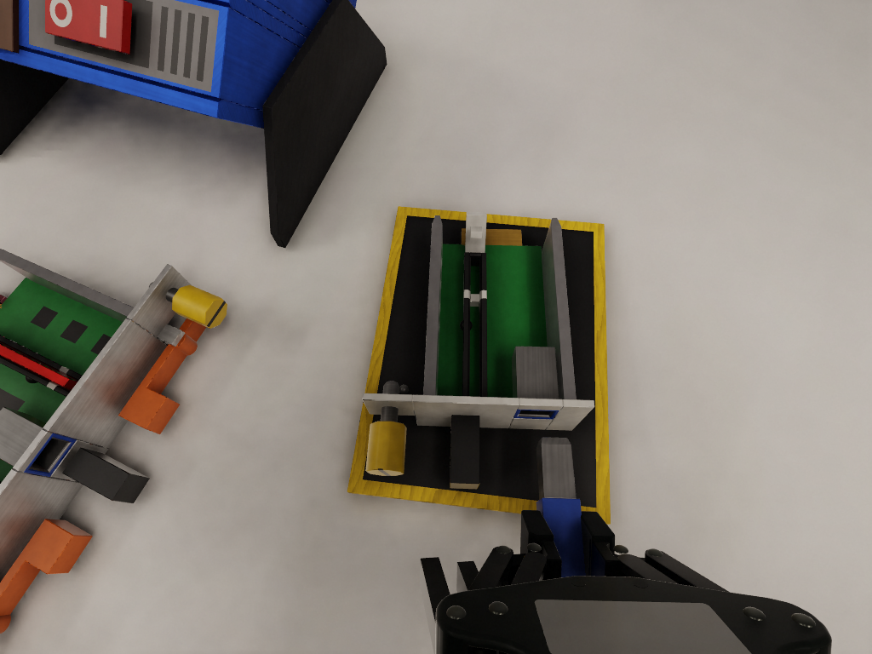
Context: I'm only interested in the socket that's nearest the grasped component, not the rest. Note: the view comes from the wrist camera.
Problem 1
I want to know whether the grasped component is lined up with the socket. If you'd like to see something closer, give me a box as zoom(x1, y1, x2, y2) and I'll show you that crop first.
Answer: zoom(480, 360, 690, 570)
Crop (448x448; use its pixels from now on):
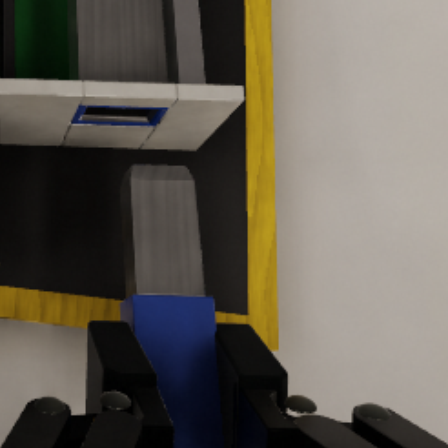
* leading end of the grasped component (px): [155, 169]
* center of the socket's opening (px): [118, 116]
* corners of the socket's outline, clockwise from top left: [87, 107], [159, 110], [148, 124], [80, 122]
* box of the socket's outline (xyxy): [80, 107, 159, 124]
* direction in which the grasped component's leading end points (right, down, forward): [0.03, -0.90, 0.44]
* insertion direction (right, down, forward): [0.04, -0.90, 0.43]
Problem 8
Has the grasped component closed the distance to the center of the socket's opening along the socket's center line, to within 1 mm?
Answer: no
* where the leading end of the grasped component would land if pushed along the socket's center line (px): [151, 111]
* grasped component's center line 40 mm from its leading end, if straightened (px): [170, 404]
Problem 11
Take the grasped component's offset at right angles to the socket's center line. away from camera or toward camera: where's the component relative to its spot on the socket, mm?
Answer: toward camera, 3.3 mm
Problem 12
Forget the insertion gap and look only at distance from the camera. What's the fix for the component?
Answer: Move it away from the camera.
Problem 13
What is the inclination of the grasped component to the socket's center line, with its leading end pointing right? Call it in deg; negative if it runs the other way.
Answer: -1
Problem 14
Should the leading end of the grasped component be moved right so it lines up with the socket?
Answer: no
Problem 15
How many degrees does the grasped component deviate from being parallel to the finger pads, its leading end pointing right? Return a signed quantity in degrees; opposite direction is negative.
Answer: 0
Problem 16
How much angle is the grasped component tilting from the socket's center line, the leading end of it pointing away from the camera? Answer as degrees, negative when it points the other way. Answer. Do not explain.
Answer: 0
